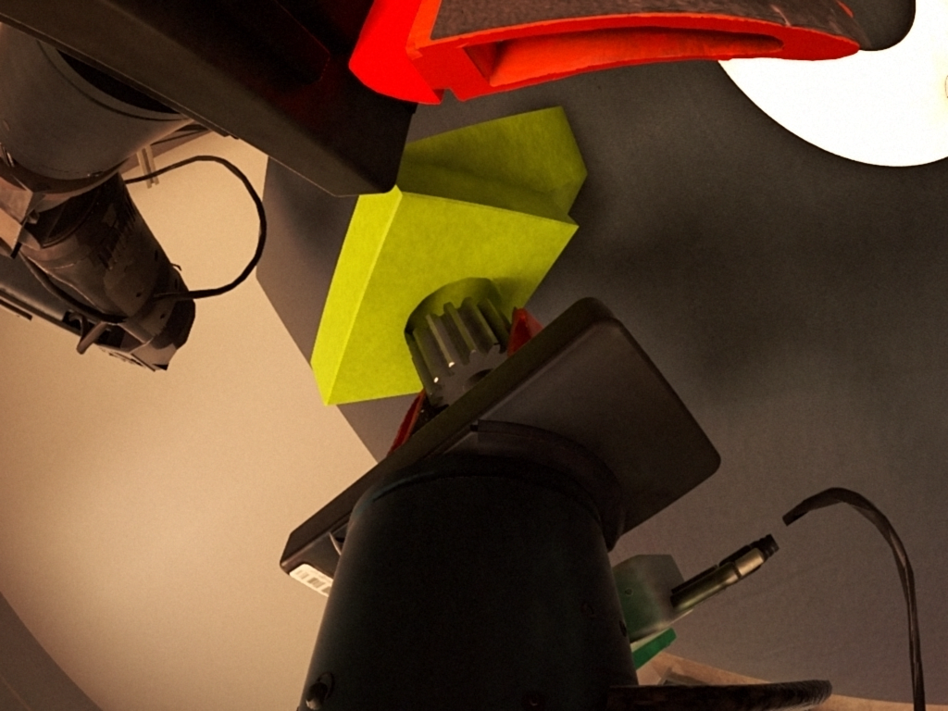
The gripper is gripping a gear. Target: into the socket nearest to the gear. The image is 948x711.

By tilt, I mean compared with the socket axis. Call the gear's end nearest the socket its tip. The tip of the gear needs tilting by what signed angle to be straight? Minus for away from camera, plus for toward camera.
+6°

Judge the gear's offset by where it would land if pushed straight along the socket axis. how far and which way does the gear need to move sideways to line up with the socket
2.9 mm right

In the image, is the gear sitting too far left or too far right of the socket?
Left

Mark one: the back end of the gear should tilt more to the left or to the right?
right

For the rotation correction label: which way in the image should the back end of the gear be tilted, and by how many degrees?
Right, 2°

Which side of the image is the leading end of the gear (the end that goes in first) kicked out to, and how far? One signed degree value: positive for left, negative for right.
-2°
